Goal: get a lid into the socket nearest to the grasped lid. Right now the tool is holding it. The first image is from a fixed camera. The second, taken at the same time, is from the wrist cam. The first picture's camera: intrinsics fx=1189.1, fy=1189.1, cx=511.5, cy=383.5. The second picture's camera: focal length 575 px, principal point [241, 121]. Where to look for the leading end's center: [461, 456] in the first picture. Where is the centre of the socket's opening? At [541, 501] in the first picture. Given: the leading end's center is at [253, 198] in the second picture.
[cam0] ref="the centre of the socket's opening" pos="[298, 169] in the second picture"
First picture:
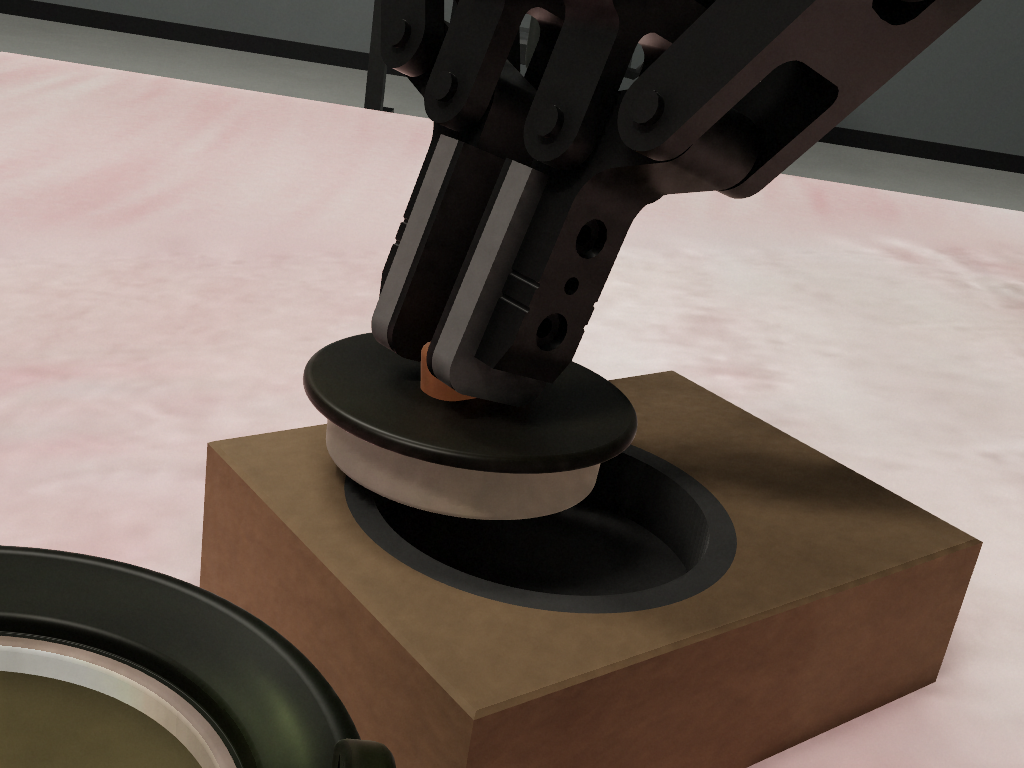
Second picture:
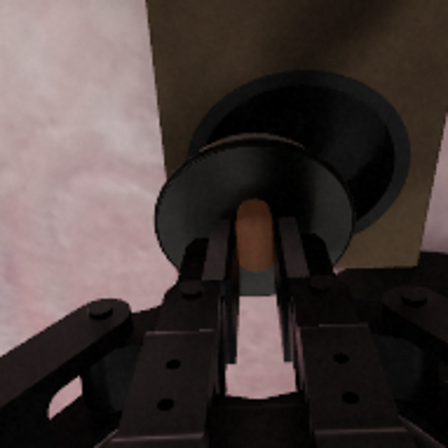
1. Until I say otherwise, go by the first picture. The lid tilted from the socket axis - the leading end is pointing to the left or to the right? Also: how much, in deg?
left, 1°

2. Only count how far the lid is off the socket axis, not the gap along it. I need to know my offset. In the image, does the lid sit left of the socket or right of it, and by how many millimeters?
Left of it, 15.3 mm

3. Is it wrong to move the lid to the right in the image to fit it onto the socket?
No

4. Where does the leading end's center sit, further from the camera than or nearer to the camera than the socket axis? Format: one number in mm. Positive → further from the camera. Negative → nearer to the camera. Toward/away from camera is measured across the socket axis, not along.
5.5

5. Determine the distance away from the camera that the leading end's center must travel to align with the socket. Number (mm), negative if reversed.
-5.5

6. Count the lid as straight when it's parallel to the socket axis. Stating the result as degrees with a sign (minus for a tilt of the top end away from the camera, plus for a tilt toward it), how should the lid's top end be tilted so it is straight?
+2°

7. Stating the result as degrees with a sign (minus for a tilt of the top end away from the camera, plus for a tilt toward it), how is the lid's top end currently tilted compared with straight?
-2°
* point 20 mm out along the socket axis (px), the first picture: [559, 398]
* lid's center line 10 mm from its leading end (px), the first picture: [470, 405]
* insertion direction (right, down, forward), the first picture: [-0.15, 0.91, 0.38]
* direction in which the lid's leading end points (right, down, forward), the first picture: [-0.16, 0.92, 0.35]
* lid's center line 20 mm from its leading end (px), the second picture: [255, 242]
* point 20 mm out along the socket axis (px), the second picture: [305, 212]
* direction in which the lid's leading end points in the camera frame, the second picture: [-0.01, -0.50, 0.86]
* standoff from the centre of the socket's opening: 3.5 mm
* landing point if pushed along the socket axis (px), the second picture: [253, 191]
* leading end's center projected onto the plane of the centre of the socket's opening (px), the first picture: [459, 473]

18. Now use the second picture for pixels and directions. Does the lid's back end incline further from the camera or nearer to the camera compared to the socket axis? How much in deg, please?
nearer, 2°
